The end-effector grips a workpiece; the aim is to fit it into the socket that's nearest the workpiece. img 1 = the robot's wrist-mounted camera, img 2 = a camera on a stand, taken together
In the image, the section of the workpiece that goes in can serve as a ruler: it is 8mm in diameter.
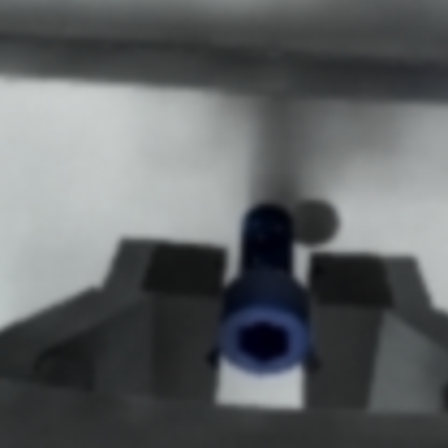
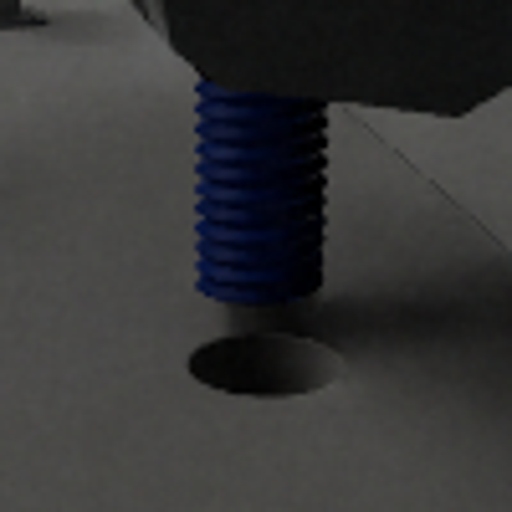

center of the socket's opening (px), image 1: (312, 223)
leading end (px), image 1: (267, 222)
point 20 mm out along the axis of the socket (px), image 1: (318, 303)
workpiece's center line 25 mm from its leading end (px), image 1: (264, 326)
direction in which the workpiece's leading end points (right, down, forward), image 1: [0.02, -0.39, 0.92]
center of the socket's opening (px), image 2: (266, 362)
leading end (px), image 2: (259, 284)
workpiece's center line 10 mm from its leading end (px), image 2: (261, 133)
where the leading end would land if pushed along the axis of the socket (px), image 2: (259, 315)
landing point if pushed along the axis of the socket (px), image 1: (267, 215)
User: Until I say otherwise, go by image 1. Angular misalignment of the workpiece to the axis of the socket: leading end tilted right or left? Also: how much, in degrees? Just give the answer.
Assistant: right, 1°
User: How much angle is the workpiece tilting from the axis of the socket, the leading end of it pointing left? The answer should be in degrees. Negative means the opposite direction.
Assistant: -1
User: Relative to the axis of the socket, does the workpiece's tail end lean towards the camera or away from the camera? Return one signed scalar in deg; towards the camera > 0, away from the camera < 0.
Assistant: +1
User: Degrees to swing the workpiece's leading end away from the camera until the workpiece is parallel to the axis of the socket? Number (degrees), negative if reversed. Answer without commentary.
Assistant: -1
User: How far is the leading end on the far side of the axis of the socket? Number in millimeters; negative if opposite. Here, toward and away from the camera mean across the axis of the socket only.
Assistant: -2
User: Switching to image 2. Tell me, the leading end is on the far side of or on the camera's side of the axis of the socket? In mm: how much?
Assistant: far side, 7 mm
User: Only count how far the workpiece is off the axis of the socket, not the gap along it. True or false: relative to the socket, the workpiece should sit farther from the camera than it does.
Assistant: False
